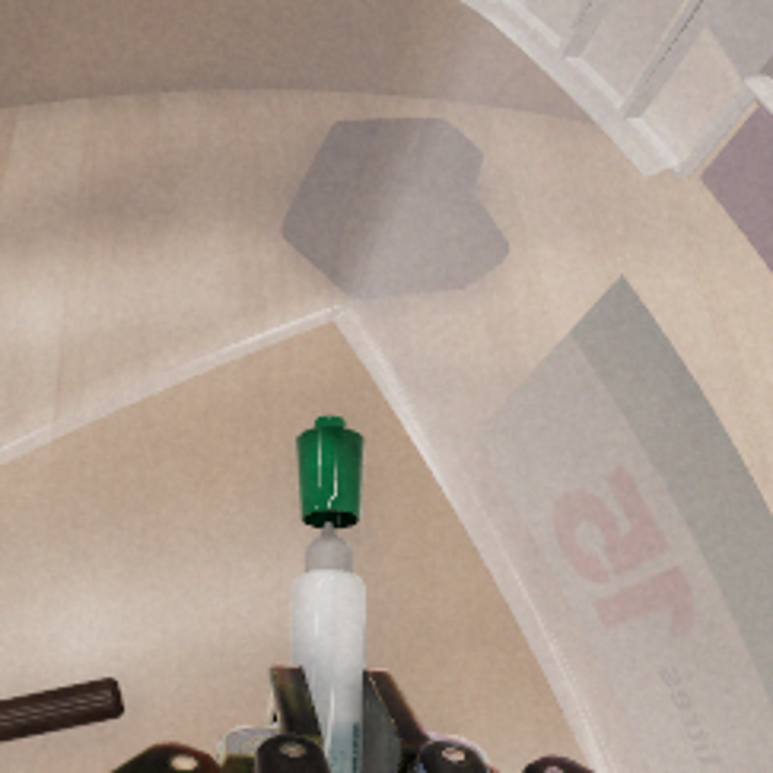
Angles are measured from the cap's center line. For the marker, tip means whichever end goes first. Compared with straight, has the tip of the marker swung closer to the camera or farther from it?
farther

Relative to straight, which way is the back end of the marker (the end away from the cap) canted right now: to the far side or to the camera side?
Camera side
